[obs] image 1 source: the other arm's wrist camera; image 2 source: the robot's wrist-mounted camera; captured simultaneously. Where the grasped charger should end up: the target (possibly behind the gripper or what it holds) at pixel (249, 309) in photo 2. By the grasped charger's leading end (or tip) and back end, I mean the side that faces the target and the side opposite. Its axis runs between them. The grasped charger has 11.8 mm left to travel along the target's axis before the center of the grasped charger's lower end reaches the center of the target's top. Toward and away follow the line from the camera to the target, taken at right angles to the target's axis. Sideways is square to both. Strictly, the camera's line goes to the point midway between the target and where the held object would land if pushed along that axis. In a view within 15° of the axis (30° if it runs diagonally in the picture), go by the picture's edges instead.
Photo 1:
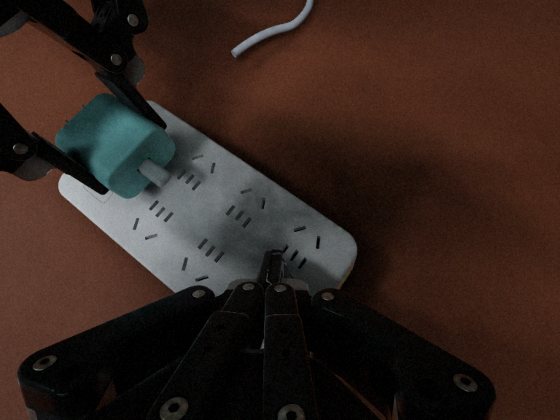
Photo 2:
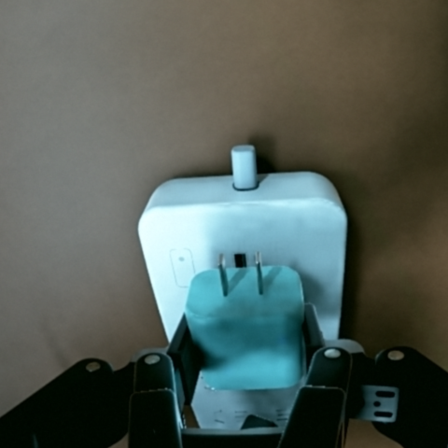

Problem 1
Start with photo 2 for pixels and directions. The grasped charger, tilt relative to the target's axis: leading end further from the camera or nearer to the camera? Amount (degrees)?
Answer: 0°
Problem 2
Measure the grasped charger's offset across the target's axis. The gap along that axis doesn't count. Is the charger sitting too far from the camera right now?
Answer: No
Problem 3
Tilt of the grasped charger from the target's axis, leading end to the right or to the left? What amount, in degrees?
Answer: 0°
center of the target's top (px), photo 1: (155, 179)
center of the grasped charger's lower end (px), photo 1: (132, 158)
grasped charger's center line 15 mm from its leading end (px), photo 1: (118, 145)
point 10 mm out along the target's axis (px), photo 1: (147, 172)
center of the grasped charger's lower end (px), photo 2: (249, 305)
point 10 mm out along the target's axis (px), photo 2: (249, 325)
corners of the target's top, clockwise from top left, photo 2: (132, 211), (349, 199), (335, 374), (181, 381)
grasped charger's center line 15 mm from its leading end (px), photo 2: (248, 331)
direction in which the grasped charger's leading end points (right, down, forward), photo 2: [-0.05, -0.47, 0.88]
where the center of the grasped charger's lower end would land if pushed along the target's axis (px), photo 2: (249, 287)
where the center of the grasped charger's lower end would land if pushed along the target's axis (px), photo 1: (141, 167)
